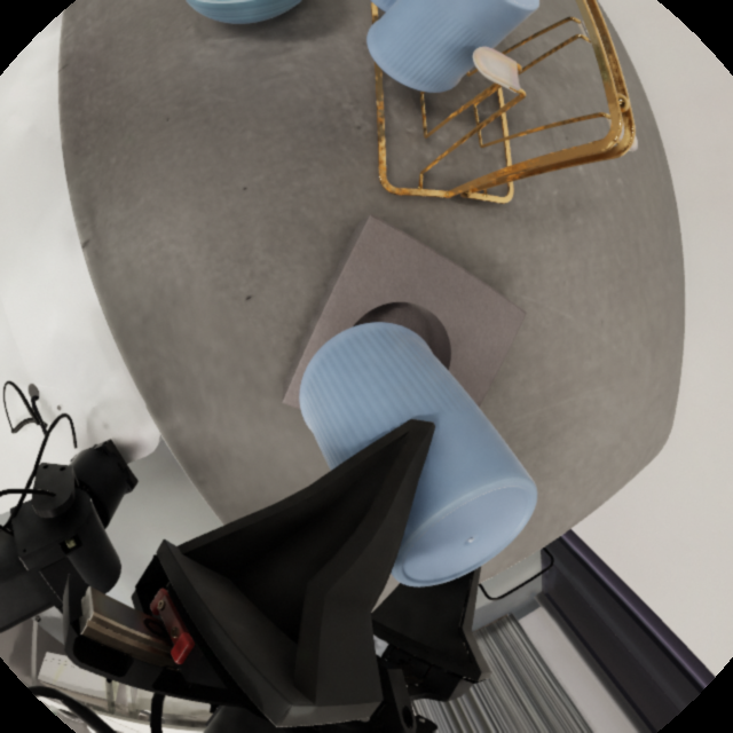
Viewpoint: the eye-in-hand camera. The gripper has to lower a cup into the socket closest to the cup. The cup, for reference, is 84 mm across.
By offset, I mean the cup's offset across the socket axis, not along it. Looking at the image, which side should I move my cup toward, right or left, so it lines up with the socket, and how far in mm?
Right, 31 mm
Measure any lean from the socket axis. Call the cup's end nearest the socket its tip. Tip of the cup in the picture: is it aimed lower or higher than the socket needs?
higher
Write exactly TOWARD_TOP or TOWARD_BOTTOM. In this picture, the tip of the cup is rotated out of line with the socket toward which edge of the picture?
TOWARD_TOP
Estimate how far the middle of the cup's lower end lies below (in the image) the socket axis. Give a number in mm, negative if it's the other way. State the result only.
4
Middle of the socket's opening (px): (398, 360)
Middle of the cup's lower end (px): (372, 391)
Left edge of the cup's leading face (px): (299, 400)
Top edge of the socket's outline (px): (400, 301)
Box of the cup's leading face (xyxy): [299, 321, 436, 449]
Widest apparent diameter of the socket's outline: 116 px
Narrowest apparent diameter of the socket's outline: 106 px
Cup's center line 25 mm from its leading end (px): (386, 414)
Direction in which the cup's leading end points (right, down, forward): [-0.29, -0.40, 0.87]
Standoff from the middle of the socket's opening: 44 mm
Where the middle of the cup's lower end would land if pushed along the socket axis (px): (357, 369)
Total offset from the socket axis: 31 mm
